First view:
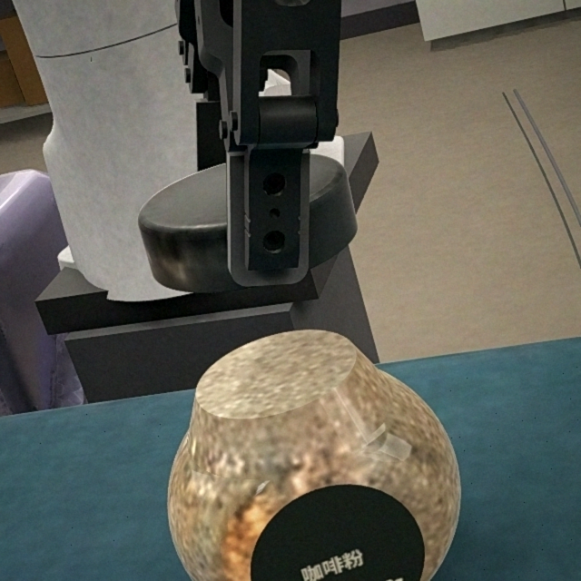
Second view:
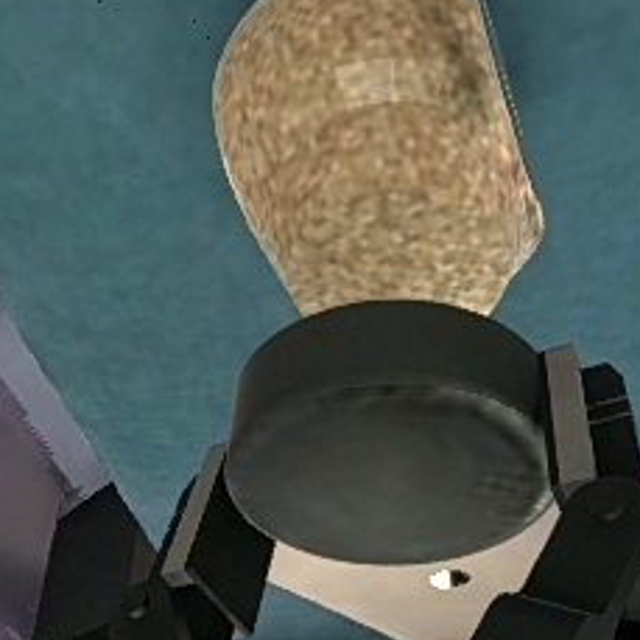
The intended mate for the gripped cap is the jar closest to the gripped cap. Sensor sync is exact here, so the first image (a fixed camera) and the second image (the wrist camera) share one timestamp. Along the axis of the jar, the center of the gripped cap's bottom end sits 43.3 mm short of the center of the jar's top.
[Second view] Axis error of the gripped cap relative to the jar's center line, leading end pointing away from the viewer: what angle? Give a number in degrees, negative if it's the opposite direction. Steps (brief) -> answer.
If it were straight, the gripped cap would be seen about 55° from end-on
It's seen about 52° from end-on
Its back end leans 55 - 52 = 3° toward the viewer, so its leading end points away from the viewer
=> 3
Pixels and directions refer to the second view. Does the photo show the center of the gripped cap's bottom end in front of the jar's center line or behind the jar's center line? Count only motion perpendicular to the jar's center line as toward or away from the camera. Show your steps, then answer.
The second view: leading end at (394, 414), jar at (398, 279)
The first view: leading end at (254, 246), jar at (275, 371)
Let g be the gap along the axis, d the offset away from the second view's camera, and s the offset to the right in the second view
s ≈ -2.9 mm
In the second view it looks 27.1 mm out along the axis: 0.7 g + 0.71 d + 0.01 s = 27.1
In the first view it looks 5.3 mm across the axis (right is positive): -0.95 d - 0.3 s = 5.3
Solving: g = 43.5 mm, d = -4.7 mm
=> In front
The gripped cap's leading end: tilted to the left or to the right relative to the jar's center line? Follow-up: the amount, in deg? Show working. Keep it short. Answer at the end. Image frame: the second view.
Leading end at (394, 414)
10 mm back along its center line: (394, 453)
If it were straight, that would be at (396, 455)
The difference has a component of 1.5 px to the left
At about 4.99 px/mm, that's 1.5 / 4.99 = 0.3 mm
Its back end leans asin(0.3 / 10) = 2° that way, so its leading end points to the right
=> 2° right
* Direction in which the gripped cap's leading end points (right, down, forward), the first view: [0.21, 0.90, 0.39]
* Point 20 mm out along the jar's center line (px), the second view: (402, 342)
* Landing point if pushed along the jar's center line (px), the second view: (385, 266)
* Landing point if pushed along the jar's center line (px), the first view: (290, 365)
